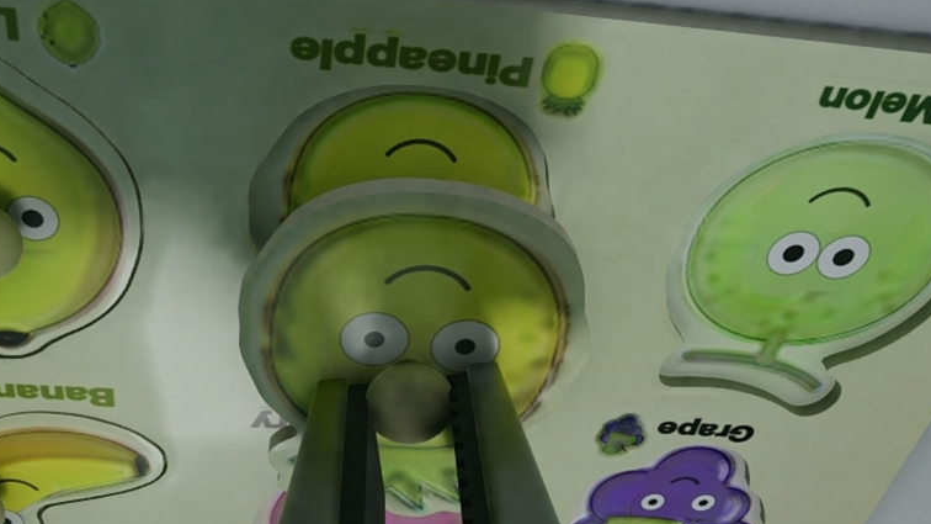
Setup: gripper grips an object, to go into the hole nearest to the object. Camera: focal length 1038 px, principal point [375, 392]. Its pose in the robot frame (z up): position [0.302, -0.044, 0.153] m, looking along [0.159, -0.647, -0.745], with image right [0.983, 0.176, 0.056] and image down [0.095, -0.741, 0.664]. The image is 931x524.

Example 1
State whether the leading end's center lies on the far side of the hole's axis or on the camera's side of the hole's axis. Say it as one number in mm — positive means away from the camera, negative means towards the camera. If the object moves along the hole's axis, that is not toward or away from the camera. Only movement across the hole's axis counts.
-2
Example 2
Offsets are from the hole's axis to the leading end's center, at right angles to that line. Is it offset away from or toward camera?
Toward
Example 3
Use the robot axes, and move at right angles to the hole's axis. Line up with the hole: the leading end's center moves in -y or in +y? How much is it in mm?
-y, 2 mm
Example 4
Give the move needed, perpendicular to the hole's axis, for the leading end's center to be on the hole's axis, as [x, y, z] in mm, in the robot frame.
[0.5, -2.3, 0.0]
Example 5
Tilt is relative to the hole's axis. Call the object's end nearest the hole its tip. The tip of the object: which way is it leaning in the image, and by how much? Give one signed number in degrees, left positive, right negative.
-3°
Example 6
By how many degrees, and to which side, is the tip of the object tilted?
3° to the right
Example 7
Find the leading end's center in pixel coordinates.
[410, 363]
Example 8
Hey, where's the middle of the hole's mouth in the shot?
[396, 261]
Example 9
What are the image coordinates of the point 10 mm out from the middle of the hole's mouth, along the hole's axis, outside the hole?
[400, 296]
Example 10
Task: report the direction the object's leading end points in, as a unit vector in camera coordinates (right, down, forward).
[-0.01, -0.68, 0.73]
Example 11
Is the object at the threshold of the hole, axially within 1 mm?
No
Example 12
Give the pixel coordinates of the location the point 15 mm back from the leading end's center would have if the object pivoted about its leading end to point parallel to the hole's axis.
[419, 432]
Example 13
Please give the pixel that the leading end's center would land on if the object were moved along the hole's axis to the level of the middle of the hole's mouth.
[396, 250]
